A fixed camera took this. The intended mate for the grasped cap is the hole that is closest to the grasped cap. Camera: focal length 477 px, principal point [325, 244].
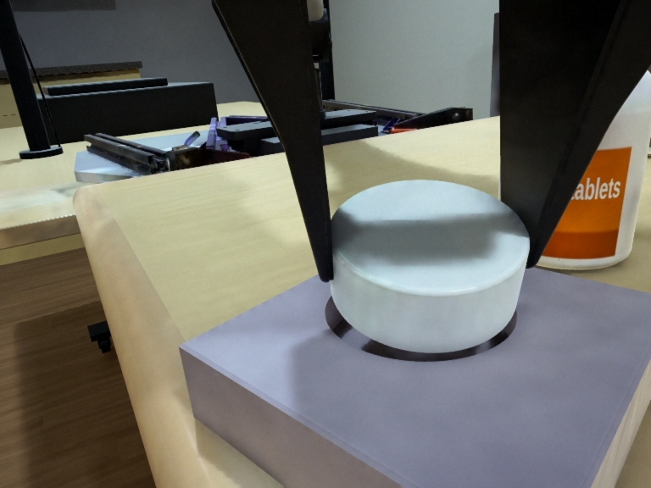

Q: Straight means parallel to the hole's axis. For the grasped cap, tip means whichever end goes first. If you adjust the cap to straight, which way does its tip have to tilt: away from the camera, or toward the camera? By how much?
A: Toward the camera, 15 degrees
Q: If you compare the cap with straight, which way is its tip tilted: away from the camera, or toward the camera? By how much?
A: Away from the camera, 15 degrees
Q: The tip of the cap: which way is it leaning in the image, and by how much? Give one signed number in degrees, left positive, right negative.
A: 4°
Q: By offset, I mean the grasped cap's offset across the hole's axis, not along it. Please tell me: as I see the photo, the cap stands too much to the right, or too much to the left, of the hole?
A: Too much to the right
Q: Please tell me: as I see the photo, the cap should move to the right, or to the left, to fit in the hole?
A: To the left
